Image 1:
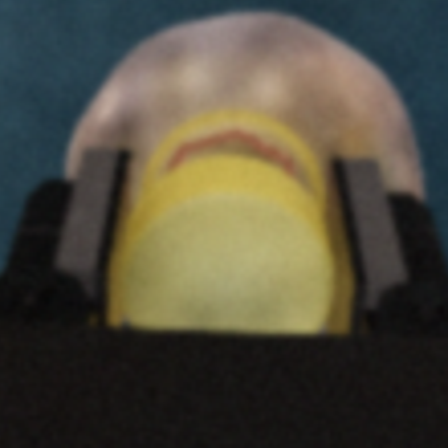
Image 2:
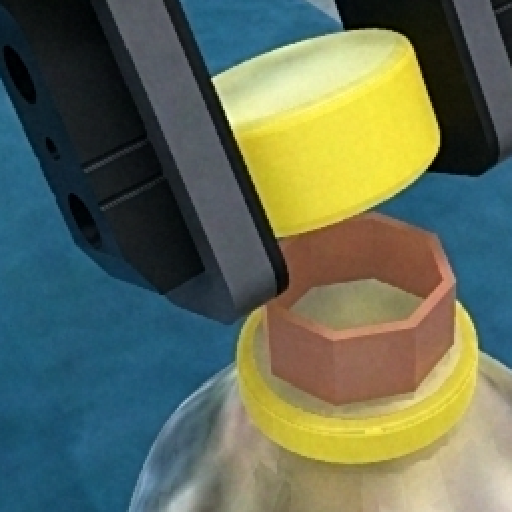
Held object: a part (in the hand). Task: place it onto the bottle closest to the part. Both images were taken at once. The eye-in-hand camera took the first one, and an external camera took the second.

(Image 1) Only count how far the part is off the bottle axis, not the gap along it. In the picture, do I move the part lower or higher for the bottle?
Move it higher in the picture.

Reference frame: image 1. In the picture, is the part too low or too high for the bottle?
It's too low in the picture.

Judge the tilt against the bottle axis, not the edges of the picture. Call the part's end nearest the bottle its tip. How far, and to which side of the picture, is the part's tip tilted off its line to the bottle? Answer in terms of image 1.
4.5° to the left

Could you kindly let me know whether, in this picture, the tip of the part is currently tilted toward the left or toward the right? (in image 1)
The tip is tilted toward the left.

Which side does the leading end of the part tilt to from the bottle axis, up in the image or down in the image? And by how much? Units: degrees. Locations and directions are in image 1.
Up, 20.6°

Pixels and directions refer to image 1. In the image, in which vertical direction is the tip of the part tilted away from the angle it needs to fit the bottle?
Up
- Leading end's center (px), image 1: (225, 245)
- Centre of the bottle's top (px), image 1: (227, 207)
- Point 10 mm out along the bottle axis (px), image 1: (223, 211)
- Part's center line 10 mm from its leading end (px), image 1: (227, 277)
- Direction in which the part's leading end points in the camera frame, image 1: [0.00, -0.26, 0.96]
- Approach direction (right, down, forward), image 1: [0.08, 0.09, 0.99]
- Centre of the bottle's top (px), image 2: (355, 270)
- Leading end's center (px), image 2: (324, 180)
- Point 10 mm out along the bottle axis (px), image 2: (353, 203)
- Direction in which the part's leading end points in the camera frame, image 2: [0.29, 0.91, 0.29]
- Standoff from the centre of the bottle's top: 11 mm
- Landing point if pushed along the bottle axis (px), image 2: (327, 253)
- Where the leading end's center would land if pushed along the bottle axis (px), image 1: (230, 239)

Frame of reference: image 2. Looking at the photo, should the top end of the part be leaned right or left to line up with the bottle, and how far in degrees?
Right, 16.4°

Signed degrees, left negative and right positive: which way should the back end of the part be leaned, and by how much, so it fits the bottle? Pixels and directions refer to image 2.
+16.4°
